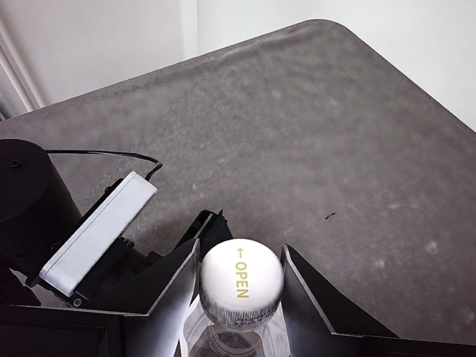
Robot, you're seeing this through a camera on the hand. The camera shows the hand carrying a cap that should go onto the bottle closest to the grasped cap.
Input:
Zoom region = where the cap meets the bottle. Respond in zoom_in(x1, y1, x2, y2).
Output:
zoom_in(160, 207, 310, 357)
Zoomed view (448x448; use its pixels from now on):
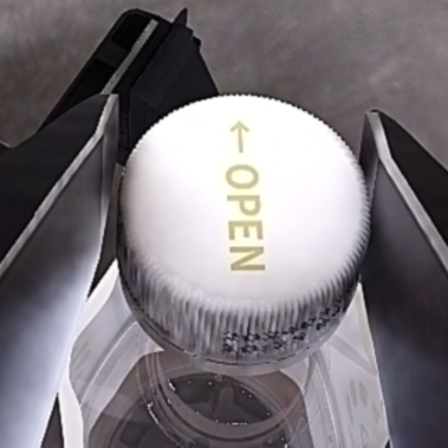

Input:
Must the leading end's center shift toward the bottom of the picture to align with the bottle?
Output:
Yes

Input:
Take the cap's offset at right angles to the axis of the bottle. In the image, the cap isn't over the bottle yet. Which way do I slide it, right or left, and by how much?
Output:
Right, 1.8 mm

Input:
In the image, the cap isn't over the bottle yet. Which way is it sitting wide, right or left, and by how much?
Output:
Left, 1.8 mm

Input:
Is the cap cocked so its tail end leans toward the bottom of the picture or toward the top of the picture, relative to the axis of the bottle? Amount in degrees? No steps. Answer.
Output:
Up, 14 degrees

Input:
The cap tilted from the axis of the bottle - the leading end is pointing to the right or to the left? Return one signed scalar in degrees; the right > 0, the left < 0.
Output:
-1

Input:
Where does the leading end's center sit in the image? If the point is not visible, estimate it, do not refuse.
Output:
x=237, y=259

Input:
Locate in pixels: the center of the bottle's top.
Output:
x=237, y=335

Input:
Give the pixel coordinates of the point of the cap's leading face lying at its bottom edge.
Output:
x=239, y=377

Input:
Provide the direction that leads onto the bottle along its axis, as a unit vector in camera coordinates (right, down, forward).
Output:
[-0.05, 0.55, 0.83]

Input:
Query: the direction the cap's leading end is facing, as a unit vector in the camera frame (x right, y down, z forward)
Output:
[-0.07, 0.74, 0.67]

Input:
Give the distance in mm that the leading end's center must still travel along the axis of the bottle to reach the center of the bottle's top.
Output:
Can't tell exactly from nearly end-on: probably 25 to 43 mm. A side view would settle it.

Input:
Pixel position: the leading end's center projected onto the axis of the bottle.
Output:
x=251, y=277

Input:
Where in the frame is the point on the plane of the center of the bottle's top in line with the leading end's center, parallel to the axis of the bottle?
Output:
x=225, y=319

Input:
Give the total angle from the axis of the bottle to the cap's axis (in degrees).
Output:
14 degrees
